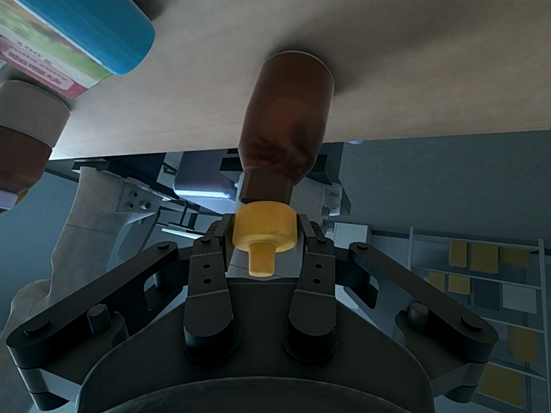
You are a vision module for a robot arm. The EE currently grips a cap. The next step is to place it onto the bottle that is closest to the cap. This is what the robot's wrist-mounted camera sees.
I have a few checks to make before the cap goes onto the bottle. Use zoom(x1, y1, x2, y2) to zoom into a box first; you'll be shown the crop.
zoom(220, 170, 340, 290)
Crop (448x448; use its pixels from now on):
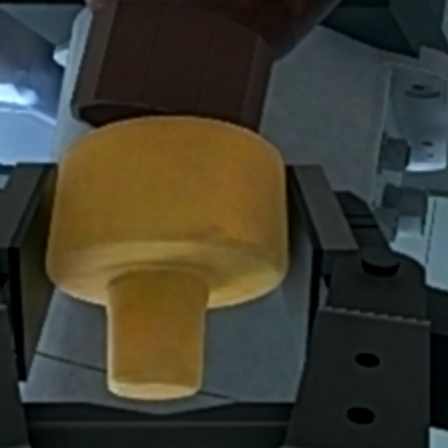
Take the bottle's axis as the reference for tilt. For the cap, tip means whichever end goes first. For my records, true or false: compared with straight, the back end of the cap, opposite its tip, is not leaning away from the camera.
True
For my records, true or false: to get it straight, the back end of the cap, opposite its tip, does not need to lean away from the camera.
False
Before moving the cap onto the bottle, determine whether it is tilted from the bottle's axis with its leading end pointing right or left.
Left
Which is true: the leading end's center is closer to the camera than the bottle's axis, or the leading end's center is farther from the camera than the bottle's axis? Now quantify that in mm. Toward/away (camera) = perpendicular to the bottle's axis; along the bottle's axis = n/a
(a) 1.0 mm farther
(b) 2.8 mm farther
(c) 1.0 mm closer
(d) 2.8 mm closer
d
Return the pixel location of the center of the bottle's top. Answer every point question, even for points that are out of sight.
(161, 132)
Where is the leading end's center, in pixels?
(172, 165)
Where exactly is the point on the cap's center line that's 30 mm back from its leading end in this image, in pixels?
(171, 331)
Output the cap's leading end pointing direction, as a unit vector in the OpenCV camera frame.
[-0.01, -0.89, 0.45]
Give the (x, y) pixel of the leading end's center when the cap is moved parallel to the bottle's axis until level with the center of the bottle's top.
(179, 133)
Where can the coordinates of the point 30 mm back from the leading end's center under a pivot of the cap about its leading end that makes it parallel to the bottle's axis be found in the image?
(134, 332)
